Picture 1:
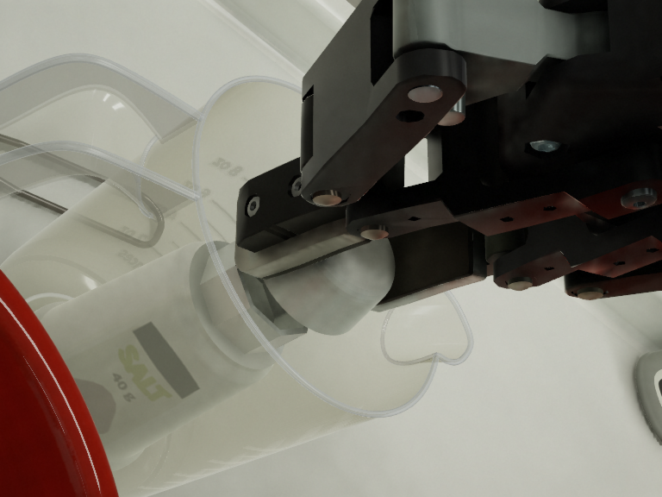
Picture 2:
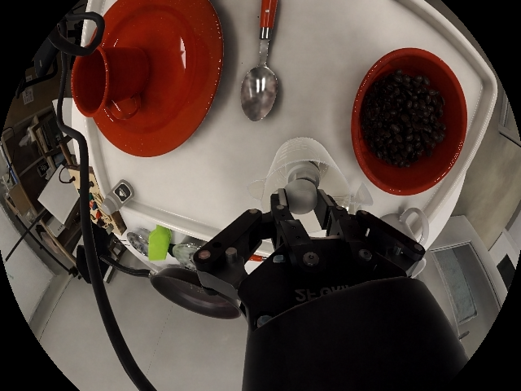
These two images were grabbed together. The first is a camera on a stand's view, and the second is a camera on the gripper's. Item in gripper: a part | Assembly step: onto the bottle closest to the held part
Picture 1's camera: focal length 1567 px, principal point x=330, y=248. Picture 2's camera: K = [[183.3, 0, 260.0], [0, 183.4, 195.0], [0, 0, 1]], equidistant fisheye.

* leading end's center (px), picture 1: x=308, y=273
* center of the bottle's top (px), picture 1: x=276, y=284
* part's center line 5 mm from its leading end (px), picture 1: x=322, y=262
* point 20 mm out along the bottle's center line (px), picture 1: x=342, y=249
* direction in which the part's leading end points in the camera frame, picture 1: [-0.66, 0.50, 0.56]
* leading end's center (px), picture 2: x=299, y=193
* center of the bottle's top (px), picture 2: x=304, y=188
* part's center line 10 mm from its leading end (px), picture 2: x=300, y=200
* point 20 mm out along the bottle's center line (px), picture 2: x=305, y=201
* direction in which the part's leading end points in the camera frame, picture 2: [0.03, -0.65, 0.76]
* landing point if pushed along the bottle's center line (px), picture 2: x=299, y=189
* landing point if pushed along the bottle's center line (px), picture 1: x=288, y=283
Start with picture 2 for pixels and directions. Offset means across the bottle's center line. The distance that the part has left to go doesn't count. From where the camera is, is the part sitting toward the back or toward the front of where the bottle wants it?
back
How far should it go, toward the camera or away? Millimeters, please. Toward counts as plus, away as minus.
+1 mm
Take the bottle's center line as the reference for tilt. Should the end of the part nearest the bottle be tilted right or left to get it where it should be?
right
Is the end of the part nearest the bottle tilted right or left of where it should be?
left
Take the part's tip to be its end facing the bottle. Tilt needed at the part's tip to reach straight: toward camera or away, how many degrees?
Away, 6.0°
